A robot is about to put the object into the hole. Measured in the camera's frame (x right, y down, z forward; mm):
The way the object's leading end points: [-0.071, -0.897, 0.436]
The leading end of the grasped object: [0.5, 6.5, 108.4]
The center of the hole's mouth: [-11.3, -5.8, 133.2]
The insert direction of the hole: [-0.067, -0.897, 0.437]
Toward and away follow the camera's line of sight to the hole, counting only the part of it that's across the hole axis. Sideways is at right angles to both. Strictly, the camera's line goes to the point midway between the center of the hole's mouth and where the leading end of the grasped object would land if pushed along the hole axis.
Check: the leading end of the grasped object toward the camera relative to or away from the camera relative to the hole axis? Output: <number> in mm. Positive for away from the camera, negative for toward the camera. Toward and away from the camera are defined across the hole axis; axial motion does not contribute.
-17.0

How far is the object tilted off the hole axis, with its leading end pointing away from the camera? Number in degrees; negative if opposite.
0

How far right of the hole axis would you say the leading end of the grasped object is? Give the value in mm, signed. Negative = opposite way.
9.9
